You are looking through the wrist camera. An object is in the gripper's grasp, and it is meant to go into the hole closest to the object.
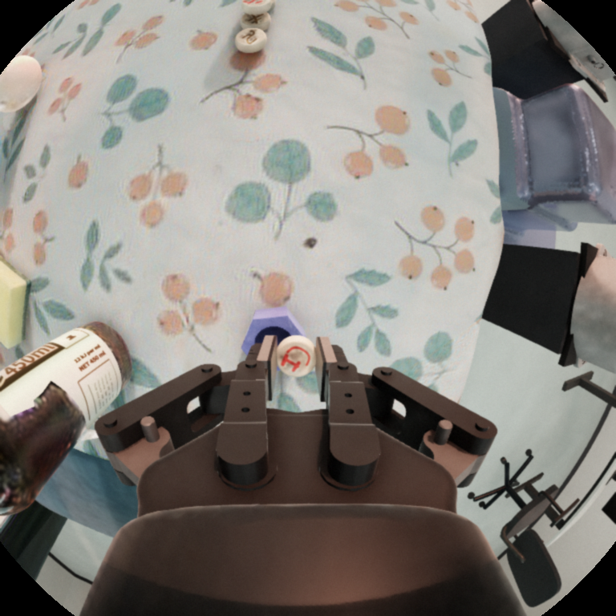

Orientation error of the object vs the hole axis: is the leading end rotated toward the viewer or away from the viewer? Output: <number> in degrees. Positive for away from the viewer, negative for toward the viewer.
0
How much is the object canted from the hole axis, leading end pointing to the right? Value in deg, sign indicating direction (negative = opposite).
+5
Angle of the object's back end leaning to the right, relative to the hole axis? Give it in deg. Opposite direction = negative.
-5
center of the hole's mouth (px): (273, 345)
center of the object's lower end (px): (296, 352)
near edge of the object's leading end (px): (295, 334)
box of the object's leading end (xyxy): [277, 334, 315, 370]
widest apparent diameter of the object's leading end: 39 px
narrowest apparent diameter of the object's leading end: 35 px
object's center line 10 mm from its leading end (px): (296, 359)
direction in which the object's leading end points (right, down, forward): [-0.03, -0.24, 0.97]
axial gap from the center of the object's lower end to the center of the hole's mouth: 12.5 mm
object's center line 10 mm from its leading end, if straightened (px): (297, 359)
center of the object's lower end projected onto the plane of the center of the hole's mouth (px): (295, 345)
